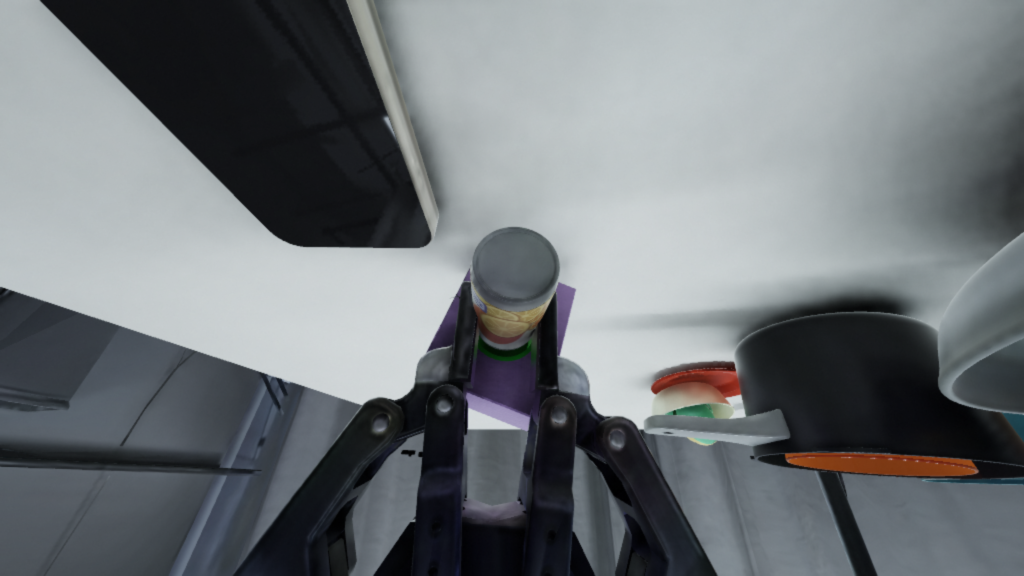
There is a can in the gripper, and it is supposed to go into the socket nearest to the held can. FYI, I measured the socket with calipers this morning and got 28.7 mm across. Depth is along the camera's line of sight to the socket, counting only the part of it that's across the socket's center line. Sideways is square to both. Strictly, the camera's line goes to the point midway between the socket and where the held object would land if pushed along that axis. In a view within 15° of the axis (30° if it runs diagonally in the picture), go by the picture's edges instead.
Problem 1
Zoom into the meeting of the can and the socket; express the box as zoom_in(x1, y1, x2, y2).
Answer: zoom_in(410, 240, 620, 450)
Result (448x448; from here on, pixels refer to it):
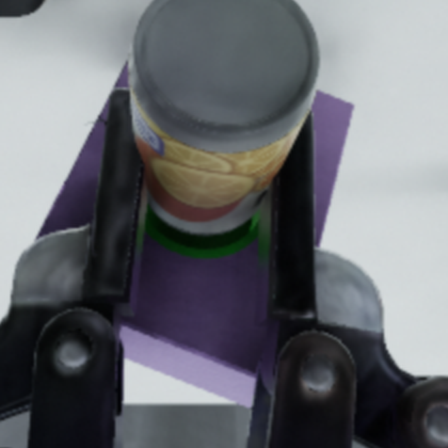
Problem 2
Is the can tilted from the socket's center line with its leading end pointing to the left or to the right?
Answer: right
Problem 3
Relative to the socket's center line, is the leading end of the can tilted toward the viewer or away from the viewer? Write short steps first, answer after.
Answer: If it were straight, the can would be seen about 28° from end-on
It's seen about 20° from end-on
Its back end leans 28 - 20 = 8° toward the viewer, so its leading end points away from the viewer
So: away
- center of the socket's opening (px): (201, 184)
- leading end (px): (204, 172)
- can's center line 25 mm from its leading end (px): (213, 123)
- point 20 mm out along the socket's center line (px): (222, 141)
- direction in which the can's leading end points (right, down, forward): [-0.08, 0.44, 0.90]
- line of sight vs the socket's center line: 27°
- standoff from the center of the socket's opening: 6.4 mm
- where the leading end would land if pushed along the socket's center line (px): (198, 184)
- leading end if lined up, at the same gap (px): (207, 172)
